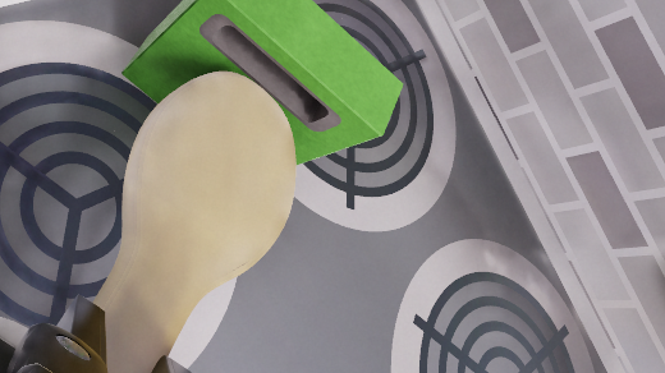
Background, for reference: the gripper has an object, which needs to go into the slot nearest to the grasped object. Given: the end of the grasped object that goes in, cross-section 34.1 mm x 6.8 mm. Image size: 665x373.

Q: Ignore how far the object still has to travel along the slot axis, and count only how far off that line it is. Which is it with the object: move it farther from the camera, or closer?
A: Move it closer to the camera, 6.6 mm.
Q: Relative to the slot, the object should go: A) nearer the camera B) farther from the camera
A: A
